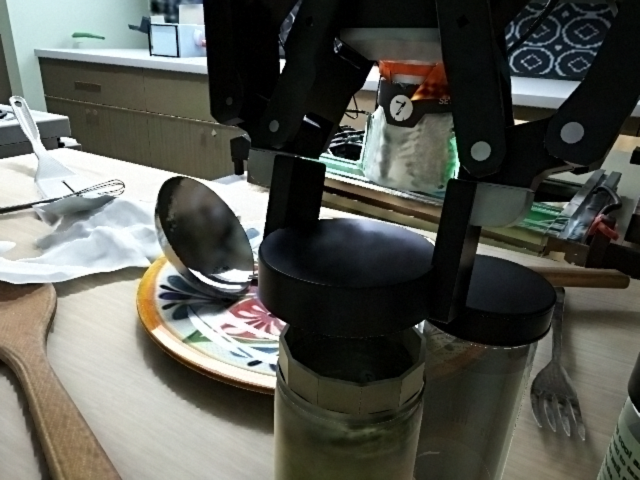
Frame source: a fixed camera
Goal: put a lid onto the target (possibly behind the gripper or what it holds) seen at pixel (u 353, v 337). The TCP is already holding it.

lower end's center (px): [346, 289]
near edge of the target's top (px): [350, 386]
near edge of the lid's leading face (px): [342, 337]
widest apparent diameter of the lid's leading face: 178 px
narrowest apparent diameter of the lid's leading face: 83 px
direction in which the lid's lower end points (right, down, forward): [-0.02, 0.93, 0.37]
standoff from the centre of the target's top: 17.4 mm
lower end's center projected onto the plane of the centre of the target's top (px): [343, 339]
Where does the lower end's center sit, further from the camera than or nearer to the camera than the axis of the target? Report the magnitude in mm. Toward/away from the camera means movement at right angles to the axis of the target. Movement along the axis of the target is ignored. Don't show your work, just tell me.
1.6 mm nearer
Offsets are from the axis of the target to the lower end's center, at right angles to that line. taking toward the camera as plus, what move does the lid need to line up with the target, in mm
-1.6 mm
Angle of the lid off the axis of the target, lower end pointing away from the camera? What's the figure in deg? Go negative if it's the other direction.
-1
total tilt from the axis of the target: 2°
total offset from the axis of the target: 3.4 mm
